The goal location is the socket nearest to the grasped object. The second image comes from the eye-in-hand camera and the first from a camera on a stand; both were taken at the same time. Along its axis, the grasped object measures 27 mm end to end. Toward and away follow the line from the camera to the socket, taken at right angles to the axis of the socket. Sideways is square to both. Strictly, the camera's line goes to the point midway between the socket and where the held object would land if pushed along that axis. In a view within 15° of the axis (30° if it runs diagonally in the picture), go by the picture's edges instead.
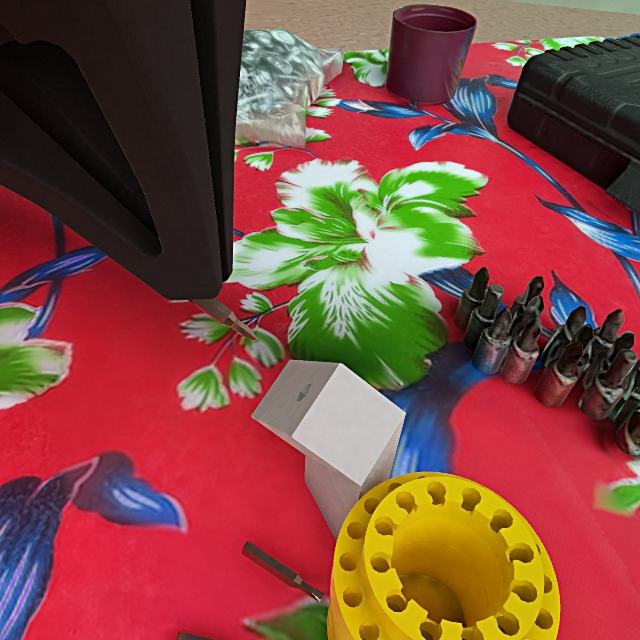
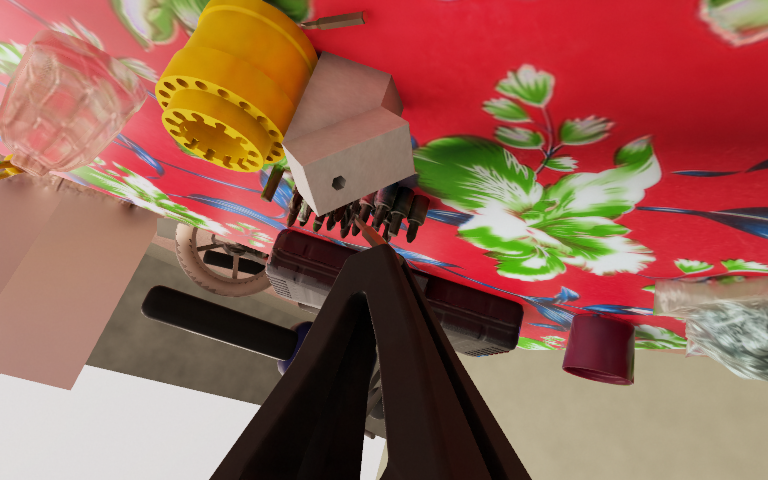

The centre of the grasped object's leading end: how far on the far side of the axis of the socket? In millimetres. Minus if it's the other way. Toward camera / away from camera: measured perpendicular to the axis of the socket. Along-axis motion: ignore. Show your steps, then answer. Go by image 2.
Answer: Image 2: leading end at (355, 218), socket at (338, 183)
Image 1: leading end at (256, 339), socket at (304, 392)
Let g be the gap along the axis, d the offset away from image 2's camera, and s the offset to the right in image 2
s ≈ -4.1 mm
In image 2 it looks 11.8 mm out along the axis: 0.57 g + 0.82 d + 0.02 s = 11.8
In image 1 it looks 17.1 mm out along the axis: 0.95 g + 0.16 d + 0.26 s = 17.1
Solving: g = 18.9 mm, d = 1.4 mm
=> +1.4

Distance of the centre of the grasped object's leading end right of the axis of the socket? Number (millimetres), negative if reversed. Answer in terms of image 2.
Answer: -4.1
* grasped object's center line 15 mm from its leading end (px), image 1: (206, 302)
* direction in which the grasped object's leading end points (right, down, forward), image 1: [0.76, 0.59, 0.26]
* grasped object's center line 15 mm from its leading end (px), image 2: (377, 242)
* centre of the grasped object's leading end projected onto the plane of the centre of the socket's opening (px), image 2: (332, 193)
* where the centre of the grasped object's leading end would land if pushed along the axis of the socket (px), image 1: (314, 383)

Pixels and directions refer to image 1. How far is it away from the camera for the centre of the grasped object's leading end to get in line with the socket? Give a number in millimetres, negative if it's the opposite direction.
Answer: +2.7
